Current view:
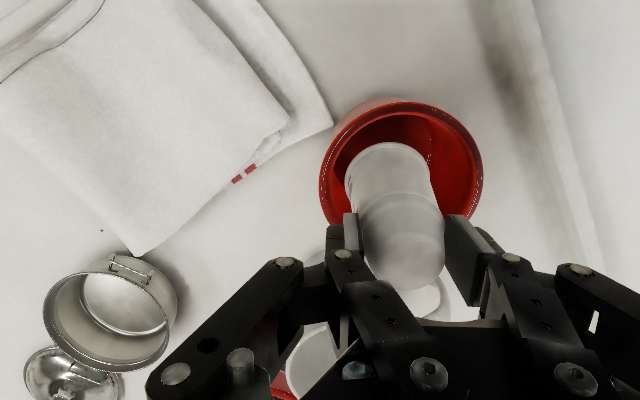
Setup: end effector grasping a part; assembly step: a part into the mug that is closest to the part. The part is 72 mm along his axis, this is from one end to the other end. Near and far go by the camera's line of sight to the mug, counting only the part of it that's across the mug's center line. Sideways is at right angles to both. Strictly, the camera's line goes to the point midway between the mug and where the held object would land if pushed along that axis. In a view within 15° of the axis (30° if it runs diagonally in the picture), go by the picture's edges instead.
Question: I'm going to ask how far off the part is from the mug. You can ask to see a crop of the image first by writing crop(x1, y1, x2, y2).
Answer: crop(230, 60, 540, 370)
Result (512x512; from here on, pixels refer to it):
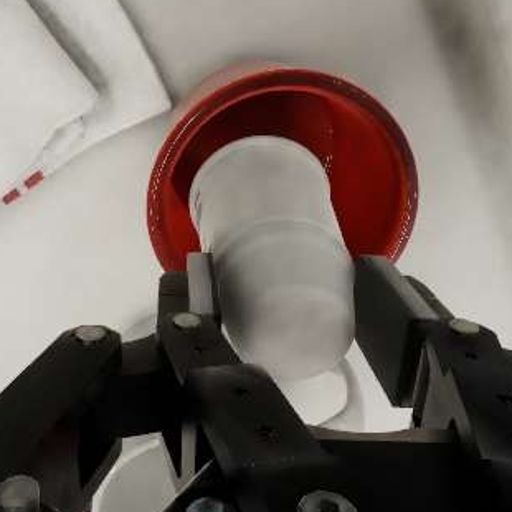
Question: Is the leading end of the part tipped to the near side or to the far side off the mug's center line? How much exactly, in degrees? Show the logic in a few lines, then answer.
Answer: If it were straight, the part would be seen about 21° from end-on
It's seen about 29° from end-on
Its back end leans 29 - 21 = 8° to the far side, so its leading end points to the near side
=> near side, 8°
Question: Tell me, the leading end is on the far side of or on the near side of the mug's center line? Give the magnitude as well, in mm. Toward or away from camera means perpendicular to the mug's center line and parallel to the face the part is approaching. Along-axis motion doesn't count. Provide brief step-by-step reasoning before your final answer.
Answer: Leading end at (258, 199), mug at (280, 209)
Gap along the axis ≈ 4.5 mm
Pushed straight in, it lands at (256, 195)
Its miss has a component of 22.9 px to the near side
Scale that way ≈ 2.77 px/mm
Offset = 22.9 / 2.77 = 8.3 mm
=> near side, 8.3 mm
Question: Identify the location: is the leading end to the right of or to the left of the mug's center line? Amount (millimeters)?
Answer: left, 5.0 mm
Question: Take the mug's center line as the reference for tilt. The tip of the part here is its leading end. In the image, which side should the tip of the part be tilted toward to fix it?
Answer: Left
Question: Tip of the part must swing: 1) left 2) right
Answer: 1
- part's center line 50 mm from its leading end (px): (281, 289)
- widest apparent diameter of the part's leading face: 141 px
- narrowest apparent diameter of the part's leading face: 121 px
